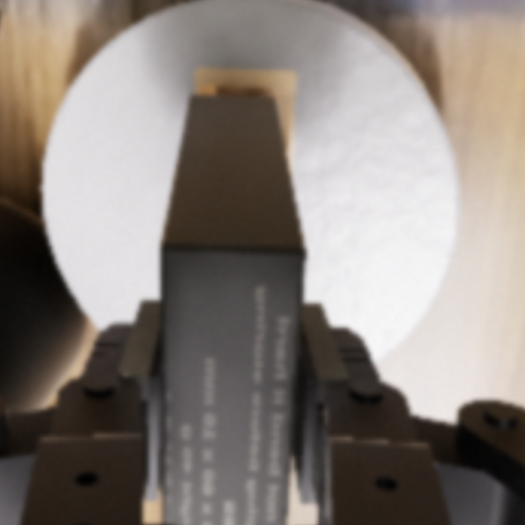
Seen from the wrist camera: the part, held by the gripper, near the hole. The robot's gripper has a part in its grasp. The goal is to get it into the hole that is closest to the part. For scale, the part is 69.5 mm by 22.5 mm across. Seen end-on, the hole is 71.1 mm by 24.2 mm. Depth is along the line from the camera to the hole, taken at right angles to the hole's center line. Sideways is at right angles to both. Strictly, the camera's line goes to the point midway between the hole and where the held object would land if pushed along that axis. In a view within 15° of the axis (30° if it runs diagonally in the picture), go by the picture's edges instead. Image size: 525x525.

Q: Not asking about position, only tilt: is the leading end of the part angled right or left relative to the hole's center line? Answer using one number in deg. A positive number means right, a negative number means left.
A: -10.7

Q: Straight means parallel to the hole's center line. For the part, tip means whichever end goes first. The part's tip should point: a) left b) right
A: b

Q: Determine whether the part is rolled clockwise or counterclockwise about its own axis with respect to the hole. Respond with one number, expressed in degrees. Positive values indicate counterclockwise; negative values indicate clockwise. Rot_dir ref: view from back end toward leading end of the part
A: -1.4

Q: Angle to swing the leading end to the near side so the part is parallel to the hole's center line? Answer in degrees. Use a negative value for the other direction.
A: -0.7

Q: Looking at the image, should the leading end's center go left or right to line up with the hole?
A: right

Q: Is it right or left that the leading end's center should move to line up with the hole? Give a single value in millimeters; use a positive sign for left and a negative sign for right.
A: -3

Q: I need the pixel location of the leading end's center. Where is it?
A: (229, 217)

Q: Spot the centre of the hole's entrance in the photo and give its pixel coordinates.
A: (242, 213)

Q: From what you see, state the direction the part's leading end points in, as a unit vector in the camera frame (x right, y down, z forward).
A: [-0.01, -0.38, 0.93]

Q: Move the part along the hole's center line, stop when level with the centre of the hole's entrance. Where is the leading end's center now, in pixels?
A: (232, 212)

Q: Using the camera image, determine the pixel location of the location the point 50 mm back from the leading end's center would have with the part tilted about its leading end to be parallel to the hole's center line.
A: (190, 289)
